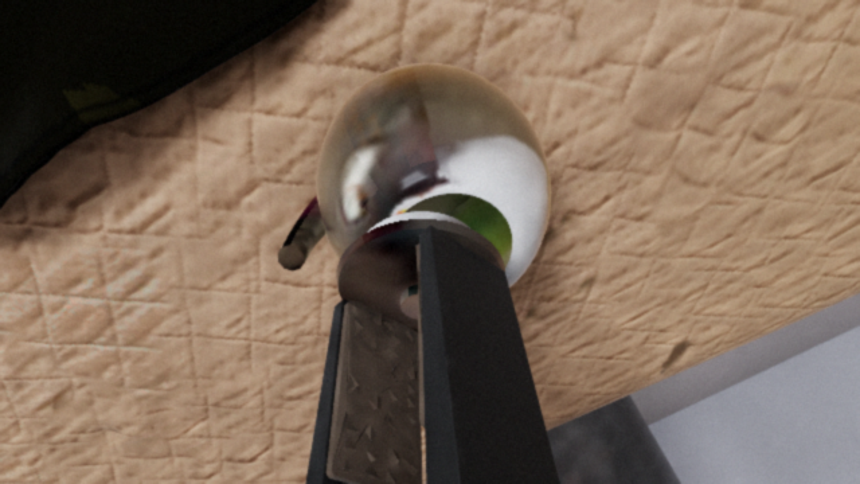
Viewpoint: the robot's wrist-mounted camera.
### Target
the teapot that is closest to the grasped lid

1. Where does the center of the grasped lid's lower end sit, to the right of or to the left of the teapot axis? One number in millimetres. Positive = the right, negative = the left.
-8.8
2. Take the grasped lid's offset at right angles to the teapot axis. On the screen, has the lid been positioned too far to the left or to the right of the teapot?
It has been positioned too far to the left.
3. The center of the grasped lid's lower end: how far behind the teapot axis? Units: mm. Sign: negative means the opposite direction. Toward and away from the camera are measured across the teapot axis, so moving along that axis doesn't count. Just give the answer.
-6.1
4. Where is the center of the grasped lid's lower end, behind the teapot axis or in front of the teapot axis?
In front
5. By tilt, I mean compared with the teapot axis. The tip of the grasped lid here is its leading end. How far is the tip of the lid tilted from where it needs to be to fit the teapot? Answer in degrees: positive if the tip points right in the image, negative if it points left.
+6.7°
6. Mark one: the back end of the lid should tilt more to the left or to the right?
right
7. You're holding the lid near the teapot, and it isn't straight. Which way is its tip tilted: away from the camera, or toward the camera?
toward
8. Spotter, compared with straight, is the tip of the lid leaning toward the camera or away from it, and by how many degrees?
Toward the camera, 11.9°
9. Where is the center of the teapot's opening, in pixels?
(449, 251)
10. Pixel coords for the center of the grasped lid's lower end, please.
(420, 257)
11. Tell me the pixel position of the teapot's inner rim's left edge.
(386, 265)
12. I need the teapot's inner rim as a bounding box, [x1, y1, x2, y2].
[385, 193, 511, 302]
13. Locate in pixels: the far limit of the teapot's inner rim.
(459, 300)
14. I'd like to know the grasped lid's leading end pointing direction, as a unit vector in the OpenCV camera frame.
[-0.04, -0.71, 0.71]
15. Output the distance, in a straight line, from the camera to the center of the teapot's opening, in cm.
15.2 cm
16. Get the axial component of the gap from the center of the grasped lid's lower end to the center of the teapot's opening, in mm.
9.0
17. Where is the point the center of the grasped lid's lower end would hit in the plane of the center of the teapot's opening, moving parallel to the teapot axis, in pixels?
(417, 241)
